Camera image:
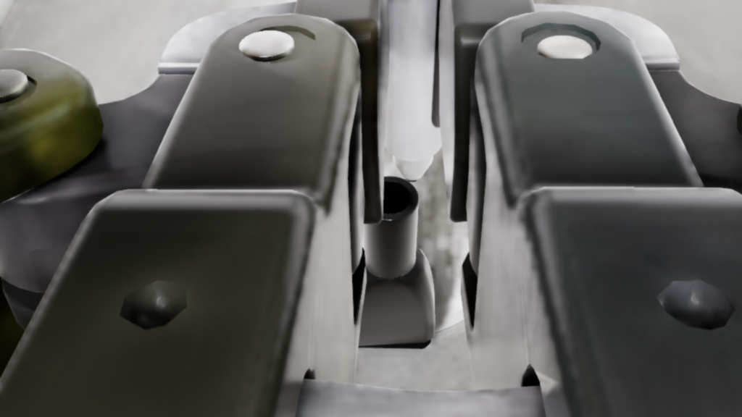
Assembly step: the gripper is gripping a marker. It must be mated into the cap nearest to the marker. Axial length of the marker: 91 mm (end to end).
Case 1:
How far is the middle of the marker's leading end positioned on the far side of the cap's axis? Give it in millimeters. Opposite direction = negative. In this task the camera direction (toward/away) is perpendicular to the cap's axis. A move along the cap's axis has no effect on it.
3
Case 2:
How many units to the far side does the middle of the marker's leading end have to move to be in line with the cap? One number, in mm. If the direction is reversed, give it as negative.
-3
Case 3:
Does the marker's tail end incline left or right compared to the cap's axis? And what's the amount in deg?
0.9 degrees left
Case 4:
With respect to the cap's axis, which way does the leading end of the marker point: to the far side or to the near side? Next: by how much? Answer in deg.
12.2 degrees to the far side
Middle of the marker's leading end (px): [412, 181]
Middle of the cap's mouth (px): [389, 197]
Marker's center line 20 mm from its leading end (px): [413, 120]
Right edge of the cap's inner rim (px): [411, 197]
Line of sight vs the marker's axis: 27.9 degrees
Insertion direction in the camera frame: [0.01, 0.62, 0.78]
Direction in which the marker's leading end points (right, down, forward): [0.03, 0.44, 0.90]
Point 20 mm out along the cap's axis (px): [390, 117]
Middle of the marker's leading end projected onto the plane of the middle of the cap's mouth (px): [412, 184]
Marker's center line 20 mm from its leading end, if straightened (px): [416, 99]
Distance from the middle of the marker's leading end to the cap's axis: 5 mm
